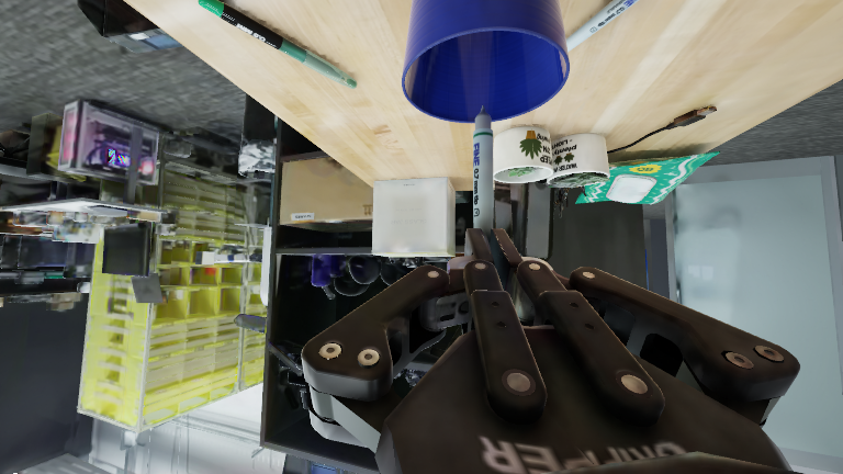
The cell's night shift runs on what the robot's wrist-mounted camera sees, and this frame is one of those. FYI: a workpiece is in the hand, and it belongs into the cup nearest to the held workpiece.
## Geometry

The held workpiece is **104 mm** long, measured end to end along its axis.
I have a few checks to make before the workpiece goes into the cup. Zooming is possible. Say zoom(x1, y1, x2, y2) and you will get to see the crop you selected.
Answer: zoom(390, 0, 650, 260)
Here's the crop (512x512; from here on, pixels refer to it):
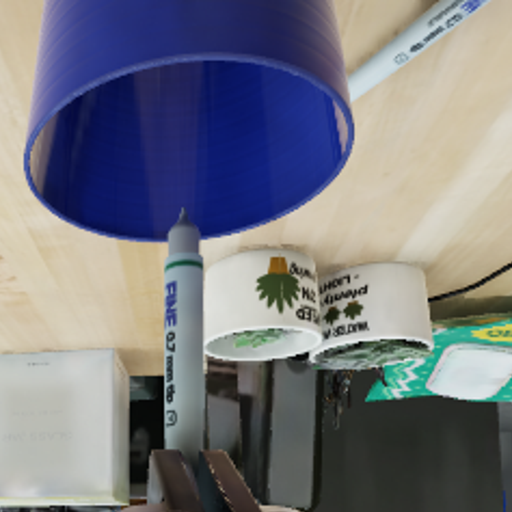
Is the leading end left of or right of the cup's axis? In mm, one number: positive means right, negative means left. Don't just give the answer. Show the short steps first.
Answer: Leading end at [183, 207], cup at [181, 172]
Gap along the axis ≈ 3.6 mm
Pushed straight in, it lands at [183, 195]
Its miss has a component of 2.2 px right
Scale that way ≈ 3.83 px/mm
Offset = 2.2 / 3.83 = 0.6 mm
So: 0.6
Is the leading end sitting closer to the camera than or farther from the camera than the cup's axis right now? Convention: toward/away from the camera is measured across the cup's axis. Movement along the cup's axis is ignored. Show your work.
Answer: Leading end at [183, 207], cup at [181, 172]
Gap along the axis ≈ 3.6 mm
Pushed straight in, it lands at [183, 195]
Its miss has a component of 23.2 px farther from the camera
Scale that way ≈ 2.0 px/mm
Offset = 23.2 / 2.0 = 11.6 mm
So: Farther
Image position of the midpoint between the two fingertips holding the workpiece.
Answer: [184, 482]
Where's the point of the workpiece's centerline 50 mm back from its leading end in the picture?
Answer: [184, 386]
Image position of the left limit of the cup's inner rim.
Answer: [32, 185]
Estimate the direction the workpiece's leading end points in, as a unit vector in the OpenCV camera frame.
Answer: [0.02, -0.99, 0.10]
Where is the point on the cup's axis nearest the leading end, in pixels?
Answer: [181, 185]
